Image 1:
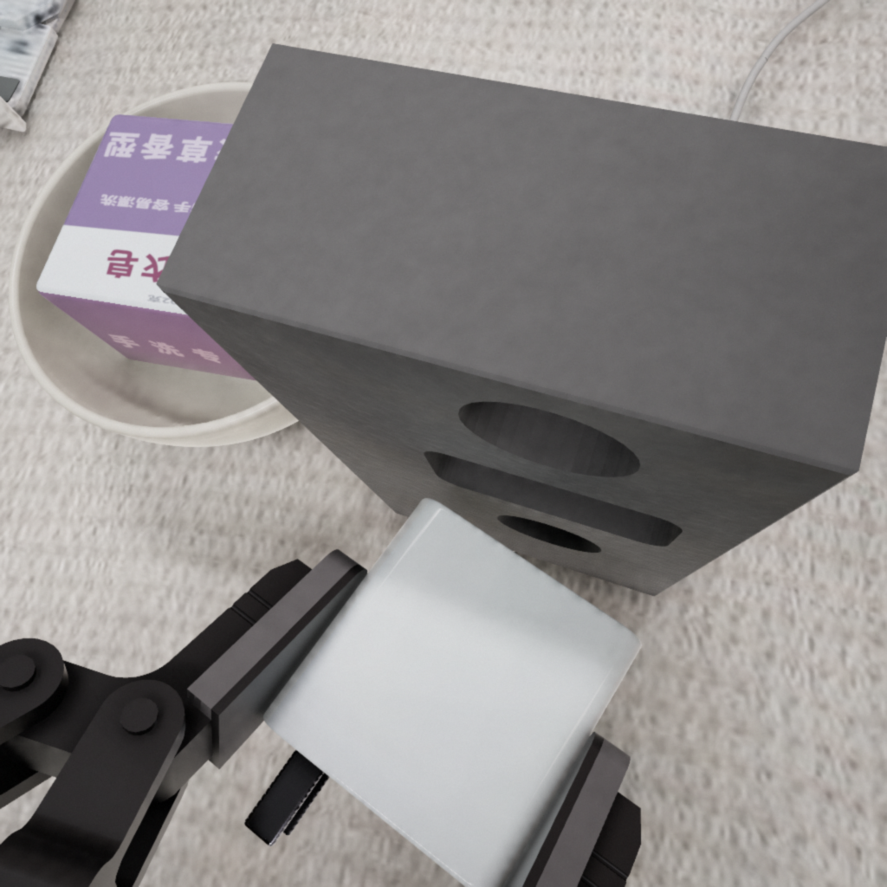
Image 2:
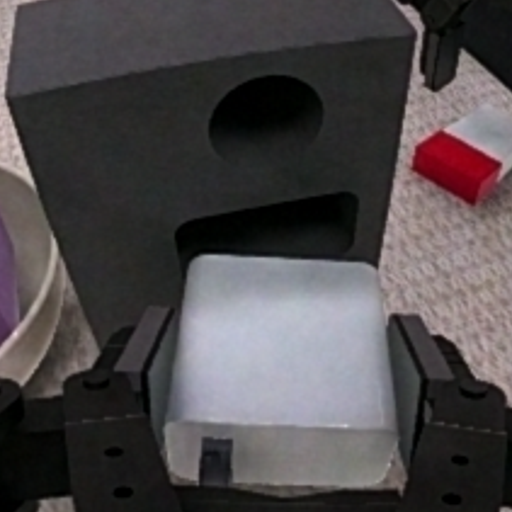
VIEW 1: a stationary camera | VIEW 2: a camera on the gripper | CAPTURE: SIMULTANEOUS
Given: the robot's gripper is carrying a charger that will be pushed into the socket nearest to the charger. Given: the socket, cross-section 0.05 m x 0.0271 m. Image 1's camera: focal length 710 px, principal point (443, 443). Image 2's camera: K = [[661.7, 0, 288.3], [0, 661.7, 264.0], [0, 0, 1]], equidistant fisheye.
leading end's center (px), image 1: (525, 576)
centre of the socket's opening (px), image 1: (547, 500)
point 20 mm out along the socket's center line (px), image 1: (517, 598)
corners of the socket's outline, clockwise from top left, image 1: (418, 446), (687, 526), (664, 549), (440, 480)
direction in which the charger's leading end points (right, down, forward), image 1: [0.57, -0.77, 0.29]
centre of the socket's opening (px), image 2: (269, 239)
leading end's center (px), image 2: (282, 293)
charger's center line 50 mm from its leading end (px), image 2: (279, 460)
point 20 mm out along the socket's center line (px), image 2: (288, 297)
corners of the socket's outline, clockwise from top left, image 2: (171, 223), (360, 188), (352, 254), (184, 287)
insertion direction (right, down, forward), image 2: [-0.26, -0.75, 0.61]
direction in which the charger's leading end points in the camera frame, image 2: [0.01, -0.69, 0.73]
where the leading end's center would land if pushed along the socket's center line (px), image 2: (268, 251)
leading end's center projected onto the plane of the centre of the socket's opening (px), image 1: (547, 505)
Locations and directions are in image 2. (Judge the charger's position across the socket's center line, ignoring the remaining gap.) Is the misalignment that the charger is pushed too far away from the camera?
Yes
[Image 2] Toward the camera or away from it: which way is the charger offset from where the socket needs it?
Away
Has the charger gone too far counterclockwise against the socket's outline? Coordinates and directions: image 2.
No
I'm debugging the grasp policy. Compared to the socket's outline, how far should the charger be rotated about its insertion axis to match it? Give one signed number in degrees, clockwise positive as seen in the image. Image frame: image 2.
-4°
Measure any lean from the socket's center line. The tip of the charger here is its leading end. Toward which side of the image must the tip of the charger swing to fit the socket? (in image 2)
Left
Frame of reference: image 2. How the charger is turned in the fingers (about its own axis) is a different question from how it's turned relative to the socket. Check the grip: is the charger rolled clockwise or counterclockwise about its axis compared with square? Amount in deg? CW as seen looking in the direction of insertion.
clockwise, 2 degrees
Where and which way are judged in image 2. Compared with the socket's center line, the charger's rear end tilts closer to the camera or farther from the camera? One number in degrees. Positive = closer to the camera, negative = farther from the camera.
11
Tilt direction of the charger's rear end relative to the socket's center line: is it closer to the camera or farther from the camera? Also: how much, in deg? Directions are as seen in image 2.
closer, 11 degrees
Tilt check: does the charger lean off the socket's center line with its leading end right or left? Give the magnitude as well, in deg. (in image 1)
right, 16 degrees
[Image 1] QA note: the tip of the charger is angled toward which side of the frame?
Right
